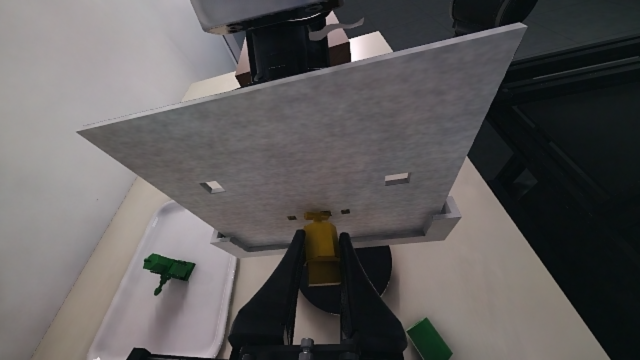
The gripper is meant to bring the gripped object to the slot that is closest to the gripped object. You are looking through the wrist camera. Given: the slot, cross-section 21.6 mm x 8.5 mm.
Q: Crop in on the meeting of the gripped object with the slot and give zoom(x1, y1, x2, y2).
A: zoom(260, 200, 400, 340)
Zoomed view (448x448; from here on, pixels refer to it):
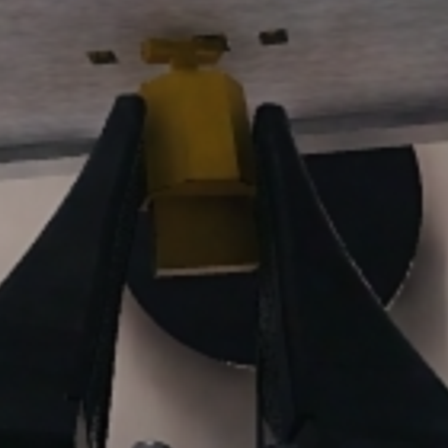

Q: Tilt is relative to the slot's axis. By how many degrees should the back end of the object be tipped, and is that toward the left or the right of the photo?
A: 5.7°, toward the left.

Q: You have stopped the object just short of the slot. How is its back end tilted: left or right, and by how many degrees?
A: Right, 5.7°

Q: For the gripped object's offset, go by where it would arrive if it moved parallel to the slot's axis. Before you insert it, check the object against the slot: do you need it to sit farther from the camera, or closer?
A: Farther

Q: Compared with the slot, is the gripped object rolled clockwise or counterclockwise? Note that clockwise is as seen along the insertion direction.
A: Clockwise

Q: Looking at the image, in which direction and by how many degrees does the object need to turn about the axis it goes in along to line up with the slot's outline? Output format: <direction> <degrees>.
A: counterclockwise 27.6
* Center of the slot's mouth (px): [185, 47]
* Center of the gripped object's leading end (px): [182, 44]
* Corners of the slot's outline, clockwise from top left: [141, 44], [223, 34], [229, 51], [150, 60]
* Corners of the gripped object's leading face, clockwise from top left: [146, 35], [223, 38], [215, 52], [140, 49]
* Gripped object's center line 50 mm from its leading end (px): [205, 256]
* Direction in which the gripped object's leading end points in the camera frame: [-0.11, -0.77, 0.62]
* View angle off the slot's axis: 61.0°
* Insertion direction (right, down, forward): [-0.01, -0.78, 0.62]
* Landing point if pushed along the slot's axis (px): [182, 37]
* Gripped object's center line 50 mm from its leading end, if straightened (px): [182, 258]
